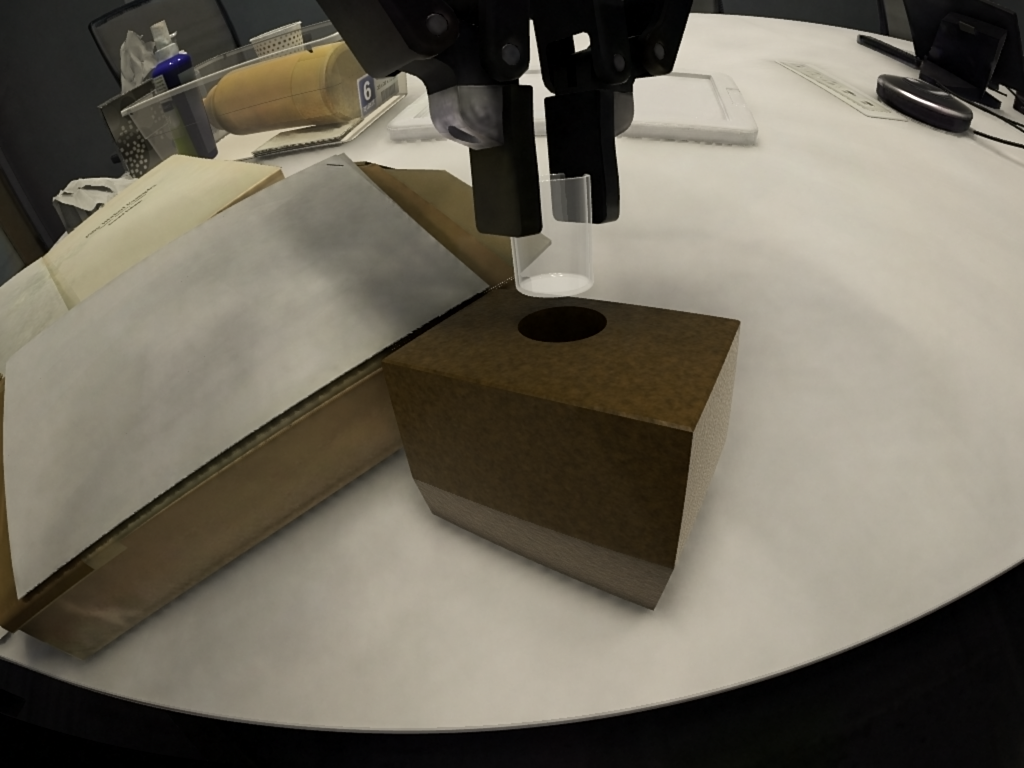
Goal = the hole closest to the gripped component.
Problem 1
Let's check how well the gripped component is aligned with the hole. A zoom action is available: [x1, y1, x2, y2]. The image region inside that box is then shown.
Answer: [400, 150, 640, 390]
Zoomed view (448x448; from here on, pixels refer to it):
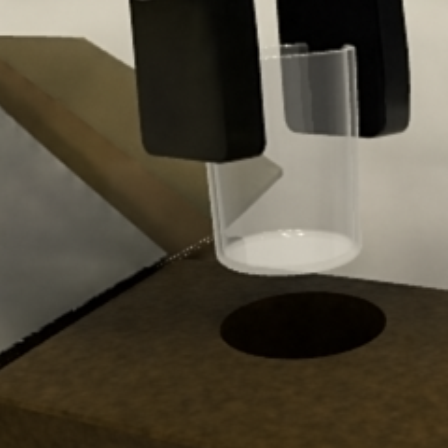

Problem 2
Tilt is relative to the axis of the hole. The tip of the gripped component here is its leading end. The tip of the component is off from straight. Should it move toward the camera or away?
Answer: away

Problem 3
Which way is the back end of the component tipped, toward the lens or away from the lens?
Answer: Away from the lens

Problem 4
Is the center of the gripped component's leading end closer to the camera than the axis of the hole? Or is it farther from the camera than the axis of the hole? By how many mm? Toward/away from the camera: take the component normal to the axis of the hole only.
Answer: Farther, 2.6 mm

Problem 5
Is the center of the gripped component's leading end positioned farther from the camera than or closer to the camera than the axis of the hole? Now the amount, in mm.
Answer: Farther, 2.6 mm

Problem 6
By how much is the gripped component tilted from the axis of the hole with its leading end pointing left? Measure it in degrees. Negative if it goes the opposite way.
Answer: 1

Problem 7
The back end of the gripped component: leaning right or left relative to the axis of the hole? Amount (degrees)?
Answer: Right, 1 degree
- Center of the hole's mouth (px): (302, 322)
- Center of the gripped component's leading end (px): (289, 255)
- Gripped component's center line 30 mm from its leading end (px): (275, 58)
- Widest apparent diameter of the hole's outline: 167 px
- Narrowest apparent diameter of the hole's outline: 67 px
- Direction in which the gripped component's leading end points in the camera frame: [0.09, 0.89, 0.45]
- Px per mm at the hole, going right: 6.5
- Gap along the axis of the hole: 10.2 mm
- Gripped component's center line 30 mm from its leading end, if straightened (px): (271, 59)
